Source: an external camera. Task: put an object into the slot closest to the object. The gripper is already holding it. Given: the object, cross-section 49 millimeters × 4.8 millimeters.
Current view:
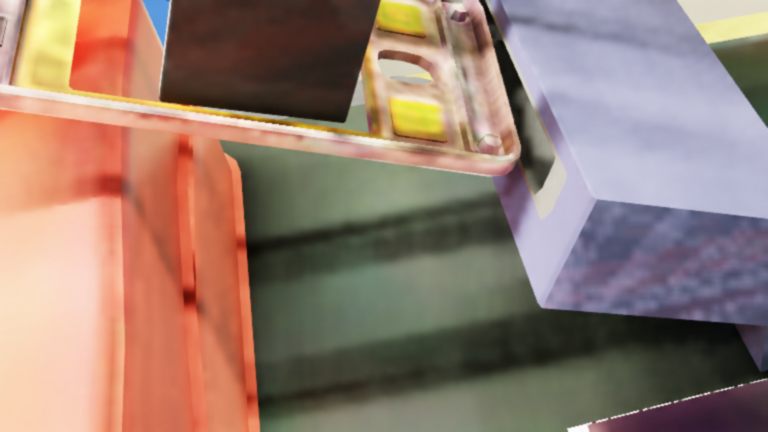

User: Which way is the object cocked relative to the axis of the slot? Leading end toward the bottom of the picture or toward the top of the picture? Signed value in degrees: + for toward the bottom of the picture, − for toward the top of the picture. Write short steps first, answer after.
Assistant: Leading end at (496, 80)
50 mm back along its center line: (226, 36)
If it were straight, that would be at (226, 41)
The difference has a component of 5.2 px toward the top of the picture
At about 5.91 px/mm, that's 5.2 / 5.91 = 0.9 mm
Its rear end leans asin(0.9 / 50) = 1° that way, so its leading end points toward the bottom of the picture
Answer: 1

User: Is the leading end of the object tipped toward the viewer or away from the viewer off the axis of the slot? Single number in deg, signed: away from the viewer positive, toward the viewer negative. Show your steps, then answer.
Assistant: Leading end at (496, 80)
50 mm back along its center line: (226, 36)
If it were straight, that would be at (226, 41)
The difference has a component of 0.6 px away from the viewer
At about 0.76 px/mm, that's 0.6 / 0.76 = 0.8 mm
Its rear end leans asin(0.8 / 50) = 1° that way, so its leading end points toward the viewer
Answer: -1

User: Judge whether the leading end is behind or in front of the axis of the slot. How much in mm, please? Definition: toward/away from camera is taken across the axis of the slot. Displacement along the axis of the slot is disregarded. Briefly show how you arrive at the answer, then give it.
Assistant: Leading end at (496, 80), slot at (507, 88)
Gap along the axis ≈ 1.4 mm
Pushed straight in, it lands at (504, 82)
Its miss has a component of 3.9 px away from the viewer
Scale that way ≈ 2.08 px/mm
Offset = 3.9 / 2.08 = 1.9 mm
Answer: behind, 1.9 mm

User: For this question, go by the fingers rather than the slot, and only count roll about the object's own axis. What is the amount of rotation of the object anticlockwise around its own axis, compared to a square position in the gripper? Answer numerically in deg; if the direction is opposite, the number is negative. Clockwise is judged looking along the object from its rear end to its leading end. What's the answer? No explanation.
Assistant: -6

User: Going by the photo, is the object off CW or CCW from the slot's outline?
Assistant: It's off 7° CW.

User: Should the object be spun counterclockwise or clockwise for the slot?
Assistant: Counterclockwise
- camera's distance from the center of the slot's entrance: 19.7 cm
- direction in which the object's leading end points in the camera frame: [0.95, 0.12, 0.28]
